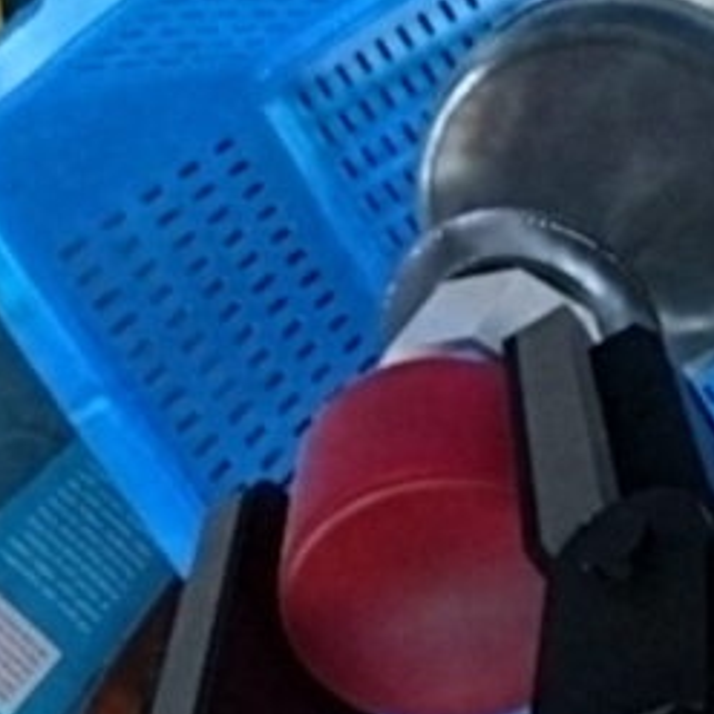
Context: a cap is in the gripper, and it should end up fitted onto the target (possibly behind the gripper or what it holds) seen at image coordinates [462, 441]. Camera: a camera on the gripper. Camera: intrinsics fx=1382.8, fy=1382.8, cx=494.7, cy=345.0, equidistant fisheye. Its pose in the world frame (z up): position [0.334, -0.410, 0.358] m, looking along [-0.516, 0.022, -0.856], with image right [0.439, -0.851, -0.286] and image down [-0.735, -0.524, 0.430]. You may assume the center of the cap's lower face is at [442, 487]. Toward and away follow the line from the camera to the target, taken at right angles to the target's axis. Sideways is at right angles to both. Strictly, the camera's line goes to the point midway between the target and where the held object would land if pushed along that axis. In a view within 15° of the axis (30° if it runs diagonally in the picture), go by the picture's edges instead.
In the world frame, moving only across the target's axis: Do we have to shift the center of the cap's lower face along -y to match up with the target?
No
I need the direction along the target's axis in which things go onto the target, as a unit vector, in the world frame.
[0.00, 0.00, -1.00]
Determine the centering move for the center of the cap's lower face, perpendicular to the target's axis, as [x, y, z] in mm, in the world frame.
[2.4, 0.6, 0.0]
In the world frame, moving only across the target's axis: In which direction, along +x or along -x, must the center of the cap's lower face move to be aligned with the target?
+x
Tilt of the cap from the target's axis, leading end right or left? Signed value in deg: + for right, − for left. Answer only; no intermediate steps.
-17
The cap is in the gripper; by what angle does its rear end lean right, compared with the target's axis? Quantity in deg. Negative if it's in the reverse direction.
17
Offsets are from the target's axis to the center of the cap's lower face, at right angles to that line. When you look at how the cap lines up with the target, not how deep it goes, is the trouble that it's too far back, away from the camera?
Yes
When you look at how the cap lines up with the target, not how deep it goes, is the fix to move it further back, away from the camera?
No
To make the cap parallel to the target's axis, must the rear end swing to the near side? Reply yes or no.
No
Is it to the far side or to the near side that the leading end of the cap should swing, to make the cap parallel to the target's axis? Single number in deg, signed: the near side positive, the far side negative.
9
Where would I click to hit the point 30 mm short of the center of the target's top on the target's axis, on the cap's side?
[355, 612]
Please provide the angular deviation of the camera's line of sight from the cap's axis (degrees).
32 deg
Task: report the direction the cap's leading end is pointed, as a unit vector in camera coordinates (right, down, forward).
[-0.04, -0.45, 0.89]
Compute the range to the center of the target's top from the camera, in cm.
14.2 cm
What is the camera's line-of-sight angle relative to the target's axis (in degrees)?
35 deg
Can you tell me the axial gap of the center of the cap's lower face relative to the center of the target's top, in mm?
5 mm
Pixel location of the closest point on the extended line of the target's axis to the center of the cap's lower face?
[446, 467]
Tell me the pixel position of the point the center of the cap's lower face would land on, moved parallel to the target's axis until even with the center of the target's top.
[458, 461]
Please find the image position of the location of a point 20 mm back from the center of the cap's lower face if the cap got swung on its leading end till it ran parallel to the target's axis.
[370, 602]
